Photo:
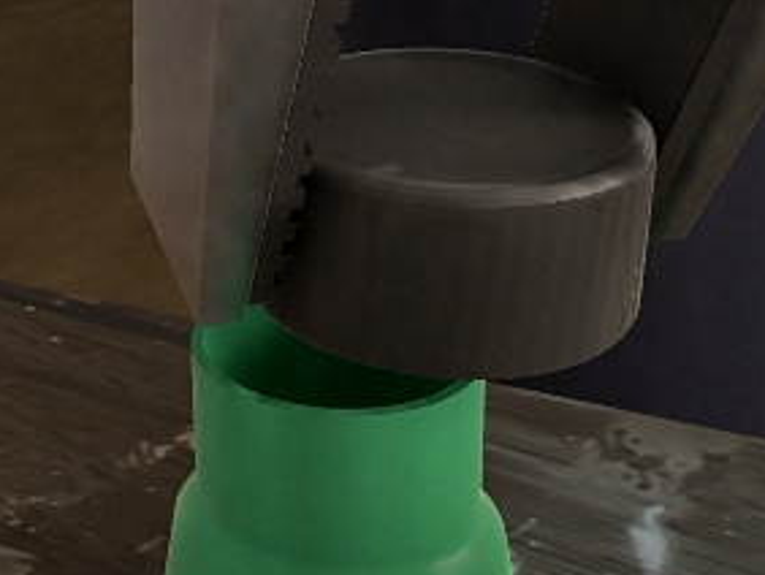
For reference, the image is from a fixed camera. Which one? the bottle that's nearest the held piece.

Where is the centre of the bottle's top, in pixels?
(334, 342)
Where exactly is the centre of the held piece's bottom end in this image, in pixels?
(432, 277)
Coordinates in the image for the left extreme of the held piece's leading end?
(243, 263)
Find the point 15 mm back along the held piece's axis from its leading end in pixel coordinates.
(442, 135)
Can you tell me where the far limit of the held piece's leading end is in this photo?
(428, 195)
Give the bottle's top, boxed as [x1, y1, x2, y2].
[192, 281, 485, 415]
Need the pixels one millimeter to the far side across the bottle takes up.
4.8
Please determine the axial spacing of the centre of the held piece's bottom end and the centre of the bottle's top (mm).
7 mm
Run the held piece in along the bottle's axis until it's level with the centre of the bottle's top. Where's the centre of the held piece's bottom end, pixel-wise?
(431, 344)
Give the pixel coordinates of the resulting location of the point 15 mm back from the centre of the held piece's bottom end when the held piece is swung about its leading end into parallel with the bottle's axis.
(435, 131)
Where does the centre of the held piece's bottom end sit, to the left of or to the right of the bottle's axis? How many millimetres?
Right, 9 mm
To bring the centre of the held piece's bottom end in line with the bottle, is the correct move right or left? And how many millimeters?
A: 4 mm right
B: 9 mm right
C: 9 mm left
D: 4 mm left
C
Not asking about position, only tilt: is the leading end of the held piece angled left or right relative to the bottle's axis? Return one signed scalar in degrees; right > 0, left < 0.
-2.3
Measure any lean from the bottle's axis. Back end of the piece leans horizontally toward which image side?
Right
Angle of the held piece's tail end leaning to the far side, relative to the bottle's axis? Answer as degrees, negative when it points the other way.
-3.9
